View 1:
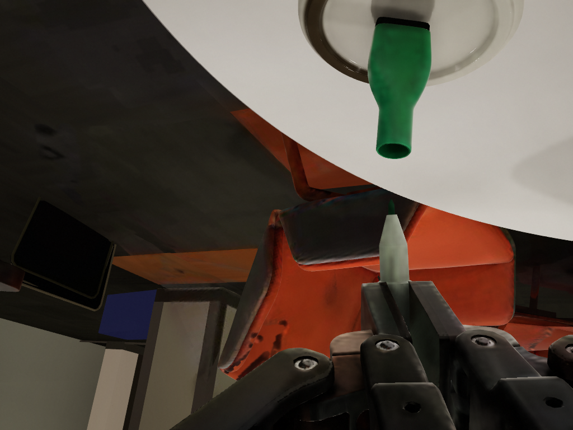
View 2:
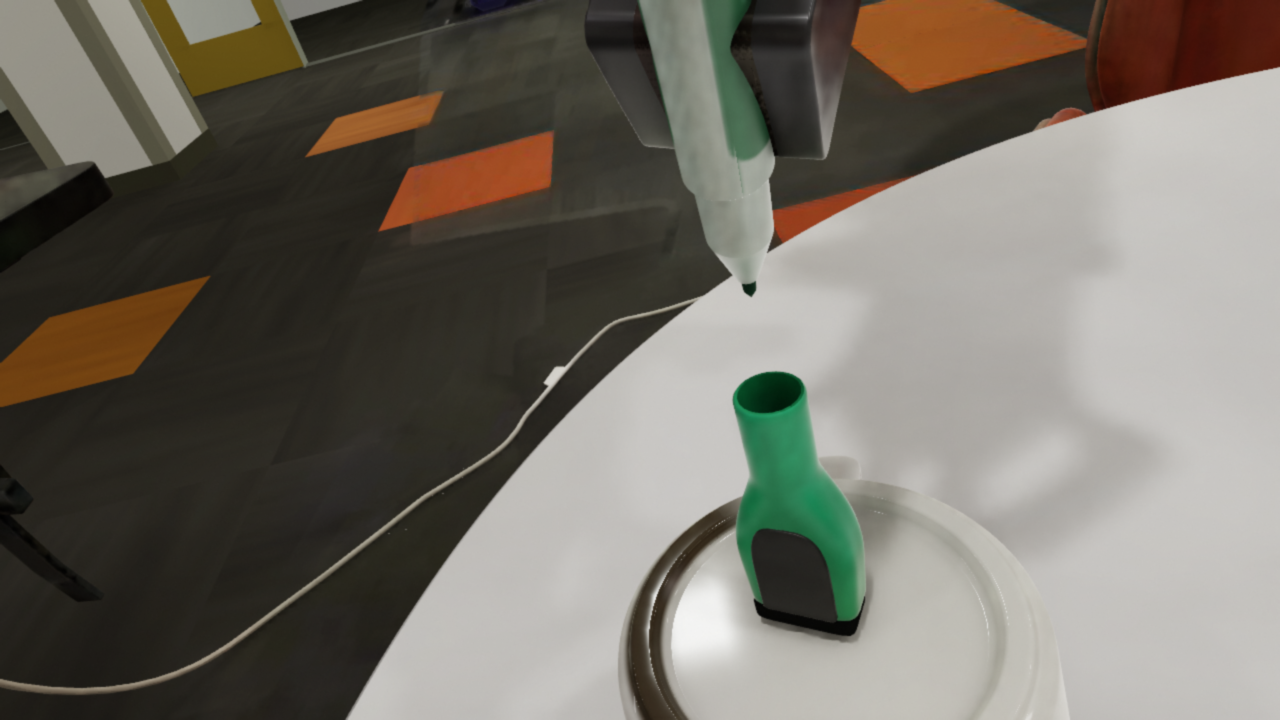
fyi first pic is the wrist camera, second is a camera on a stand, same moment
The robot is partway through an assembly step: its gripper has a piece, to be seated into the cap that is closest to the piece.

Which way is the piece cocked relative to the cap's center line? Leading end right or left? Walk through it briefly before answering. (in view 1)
Leading end at (390, 197)
20 mm back along its center line: (394, 265)
If it were straight, that would be at (386, 261)
The difference has a component of 7.7 px right
At about 3.5 px/mm, that's 7.7 / 3.5 = 2.2 mm
Its tail end leans asin(2.2 / 20) = 6° that way, so its leading end points left
Answer: left
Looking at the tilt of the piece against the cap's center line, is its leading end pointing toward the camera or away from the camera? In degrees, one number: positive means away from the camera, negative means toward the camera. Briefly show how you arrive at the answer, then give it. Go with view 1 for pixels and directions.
If it were straight, the piece would be seen about 66° from end-on
It's seen about 89° from end-on
Its tail end leans 89 - 66 = 23° away from the camera, so its leading end points toward the camera
Answer: -23
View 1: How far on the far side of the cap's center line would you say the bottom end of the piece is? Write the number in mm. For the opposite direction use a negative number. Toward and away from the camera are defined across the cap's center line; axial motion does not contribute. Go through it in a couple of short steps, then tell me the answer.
View 1: leading end at (390, 197), cap at (393, 151)
View 2: leading end at (751, 297), cap at (768, 392)
Let g be the gap along the axis, d the offset away from view 1's camera, and s the offset to the right in view 1
s ≈ 0.1 mm
In view 1 it looks 13.8 mm out along the axis: 0.88 g + 0.48 d = 13.8
In view 2 it looks 13.0 mm out along the axis: 0.8 g - 0.59 d - 0.15 s = 13.0
Solving: g = 15.9 mm, d = -0.5 mm
Answer: -0.5
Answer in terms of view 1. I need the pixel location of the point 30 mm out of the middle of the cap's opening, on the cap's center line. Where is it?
(387, 242)
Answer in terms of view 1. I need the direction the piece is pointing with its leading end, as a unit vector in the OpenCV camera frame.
[-0.05, -1.00, 0.00]
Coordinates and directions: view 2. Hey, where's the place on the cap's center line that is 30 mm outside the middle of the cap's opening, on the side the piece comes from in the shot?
(730, 205)
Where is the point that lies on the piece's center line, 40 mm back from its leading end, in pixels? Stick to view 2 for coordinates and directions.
(706, 52)
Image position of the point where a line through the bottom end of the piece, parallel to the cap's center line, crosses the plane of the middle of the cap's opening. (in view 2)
(770, 390)
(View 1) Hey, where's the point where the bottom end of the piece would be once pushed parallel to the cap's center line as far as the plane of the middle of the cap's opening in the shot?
(393, 150)
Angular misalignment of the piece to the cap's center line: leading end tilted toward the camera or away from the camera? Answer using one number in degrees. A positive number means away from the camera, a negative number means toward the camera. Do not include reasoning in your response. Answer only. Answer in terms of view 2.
24
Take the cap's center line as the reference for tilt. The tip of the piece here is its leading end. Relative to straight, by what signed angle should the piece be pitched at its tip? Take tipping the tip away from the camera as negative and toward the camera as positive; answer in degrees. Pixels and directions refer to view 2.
+24°
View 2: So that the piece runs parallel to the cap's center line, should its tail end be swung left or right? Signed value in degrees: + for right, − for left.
-1
